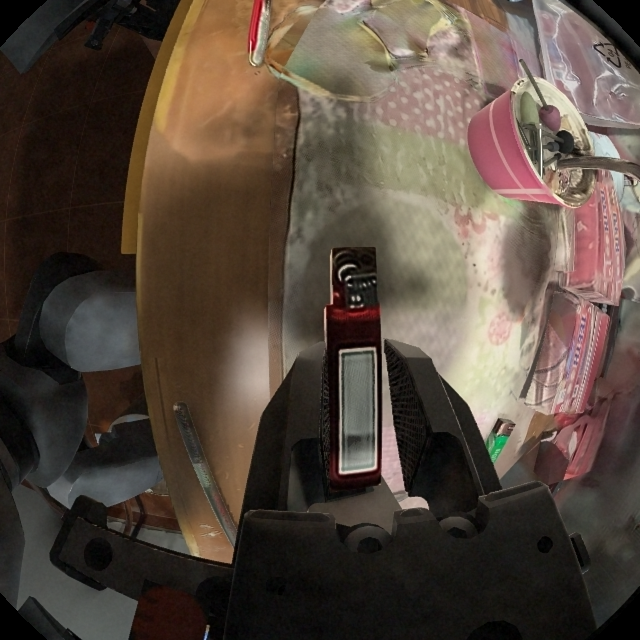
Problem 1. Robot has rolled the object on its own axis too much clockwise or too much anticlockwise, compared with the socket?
clockwise

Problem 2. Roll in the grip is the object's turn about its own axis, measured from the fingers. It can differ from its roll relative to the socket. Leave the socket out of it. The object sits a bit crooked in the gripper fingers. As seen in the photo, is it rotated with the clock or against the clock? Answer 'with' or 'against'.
against

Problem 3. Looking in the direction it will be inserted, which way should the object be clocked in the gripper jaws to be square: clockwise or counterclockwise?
Clockwise

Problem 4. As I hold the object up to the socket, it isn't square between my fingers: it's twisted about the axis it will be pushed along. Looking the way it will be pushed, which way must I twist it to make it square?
Clockwise

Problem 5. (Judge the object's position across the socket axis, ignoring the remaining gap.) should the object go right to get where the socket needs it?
no

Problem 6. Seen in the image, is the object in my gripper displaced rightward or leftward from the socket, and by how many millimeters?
Rightward, 3 mm

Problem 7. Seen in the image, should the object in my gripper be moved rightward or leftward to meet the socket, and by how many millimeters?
Leftward, 3 mm

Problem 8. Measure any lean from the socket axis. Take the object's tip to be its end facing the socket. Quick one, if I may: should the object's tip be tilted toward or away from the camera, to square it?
Away

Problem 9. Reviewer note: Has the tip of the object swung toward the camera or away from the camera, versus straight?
The tip has swung 20° toward the camera.
